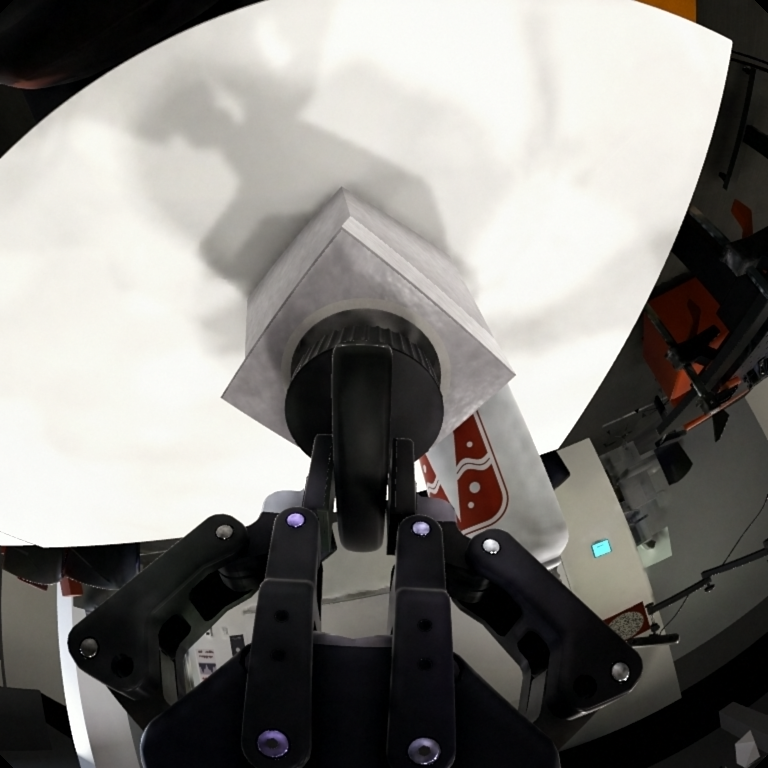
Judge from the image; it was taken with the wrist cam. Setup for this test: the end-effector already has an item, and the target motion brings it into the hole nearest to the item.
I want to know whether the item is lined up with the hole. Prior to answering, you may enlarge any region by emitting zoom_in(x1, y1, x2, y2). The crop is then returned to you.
zoom_in(220, 250, 540, 570)
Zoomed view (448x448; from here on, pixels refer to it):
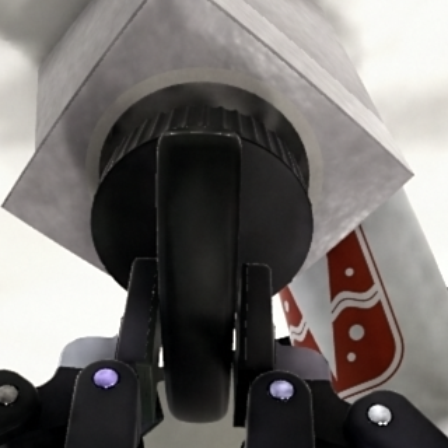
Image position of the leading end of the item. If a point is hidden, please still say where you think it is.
[203, 198]
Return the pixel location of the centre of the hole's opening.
[203, 182]
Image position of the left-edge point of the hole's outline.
[98, 174]
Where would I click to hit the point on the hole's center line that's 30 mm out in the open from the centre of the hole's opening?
[199, 236]
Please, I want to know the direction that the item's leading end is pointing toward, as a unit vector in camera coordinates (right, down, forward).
[-0.02, -0.48, 0.88]
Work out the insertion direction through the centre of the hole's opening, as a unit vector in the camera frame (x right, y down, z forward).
[0.00, -0.53, 0.85]
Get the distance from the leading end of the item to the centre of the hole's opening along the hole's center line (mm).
2.5 mm
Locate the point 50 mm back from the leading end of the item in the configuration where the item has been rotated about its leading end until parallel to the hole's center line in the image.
[195, 302]
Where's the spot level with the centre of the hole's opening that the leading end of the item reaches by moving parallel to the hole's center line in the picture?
[203, 194]
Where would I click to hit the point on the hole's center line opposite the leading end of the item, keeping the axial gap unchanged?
[203, 186]
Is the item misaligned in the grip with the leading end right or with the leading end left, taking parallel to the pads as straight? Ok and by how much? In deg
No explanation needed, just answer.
Left, 1°
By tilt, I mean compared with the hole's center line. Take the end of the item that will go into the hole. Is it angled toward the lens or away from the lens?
Away from the lens
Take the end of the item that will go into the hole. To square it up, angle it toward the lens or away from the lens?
Toward the lens
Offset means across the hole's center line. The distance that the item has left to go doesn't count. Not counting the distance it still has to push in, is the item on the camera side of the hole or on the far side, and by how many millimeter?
On the far side, 5.0 mm.
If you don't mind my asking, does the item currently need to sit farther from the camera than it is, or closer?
closer
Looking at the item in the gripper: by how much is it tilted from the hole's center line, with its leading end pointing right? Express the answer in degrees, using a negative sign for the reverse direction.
-1
